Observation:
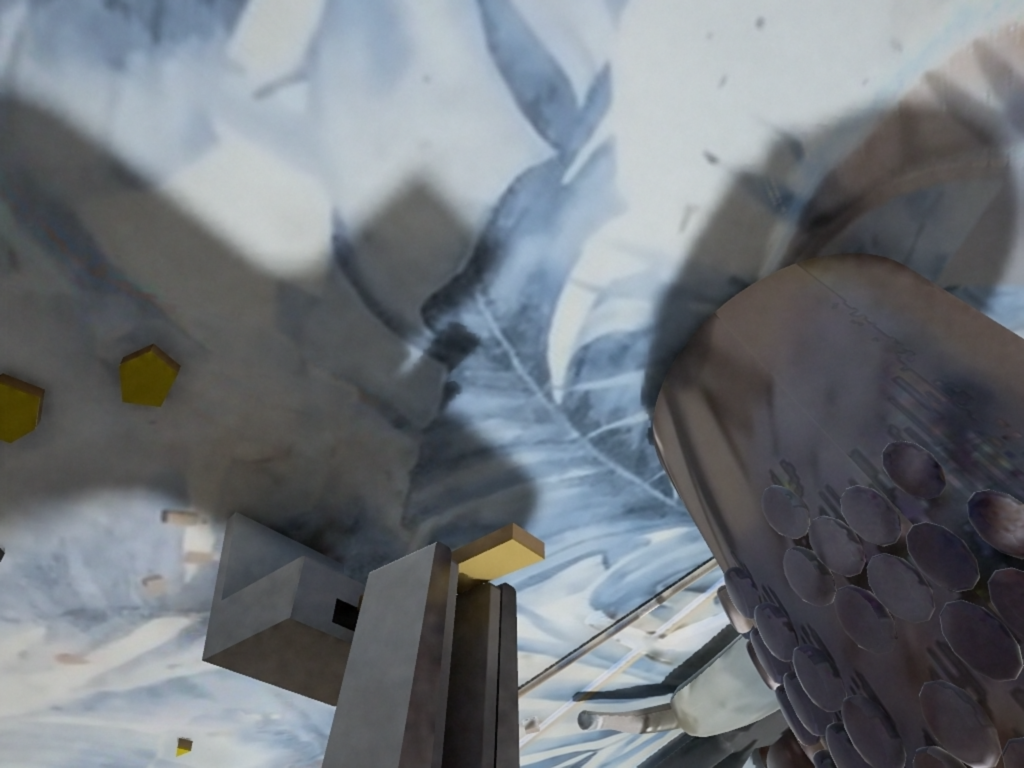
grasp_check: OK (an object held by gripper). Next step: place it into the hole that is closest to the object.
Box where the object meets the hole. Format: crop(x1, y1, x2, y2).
crop(330, 560, 450, 680)
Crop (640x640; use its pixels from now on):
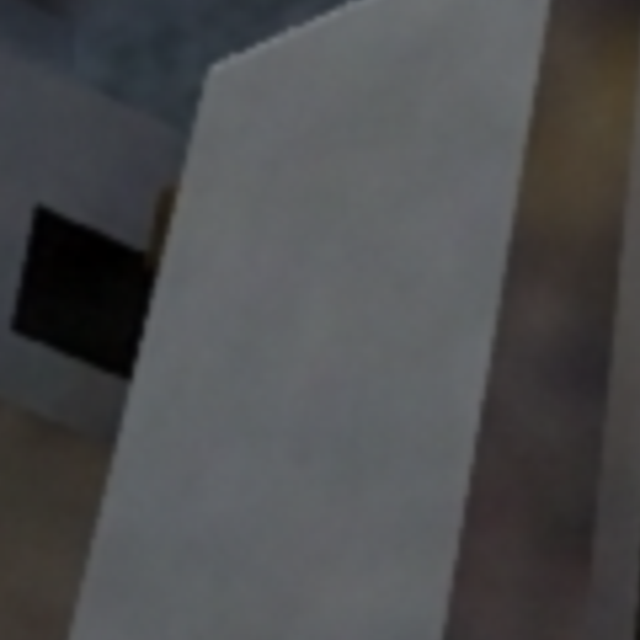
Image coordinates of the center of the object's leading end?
(218, 266)
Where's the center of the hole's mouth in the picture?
(124, 310)
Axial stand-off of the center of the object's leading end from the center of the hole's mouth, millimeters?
2.7 mm
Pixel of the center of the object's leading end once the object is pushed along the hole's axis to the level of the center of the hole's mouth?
(176, 285)
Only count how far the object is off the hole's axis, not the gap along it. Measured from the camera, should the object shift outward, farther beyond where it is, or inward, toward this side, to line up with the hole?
Inward
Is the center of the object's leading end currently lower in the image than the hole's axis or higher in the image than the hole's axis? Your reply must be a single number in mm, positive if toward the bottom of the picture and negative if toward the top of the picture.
-0.1
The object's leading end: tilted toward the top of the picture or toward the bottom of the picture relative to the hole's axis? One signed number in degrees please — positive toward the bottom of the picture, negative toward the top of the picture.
-0.8
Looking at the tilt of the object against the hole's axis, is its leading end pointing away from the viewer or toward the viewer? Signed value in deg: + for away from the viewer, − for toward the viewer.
0.5
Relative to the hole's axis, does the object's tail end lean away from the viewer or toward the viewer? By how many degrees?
Toward, 0.5°
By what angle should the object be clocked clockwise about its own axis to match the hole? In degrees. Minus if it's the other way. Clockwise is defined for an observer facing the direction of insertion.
-0.5
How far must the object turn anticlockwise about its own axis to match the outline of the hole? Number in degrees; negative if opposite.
0.5
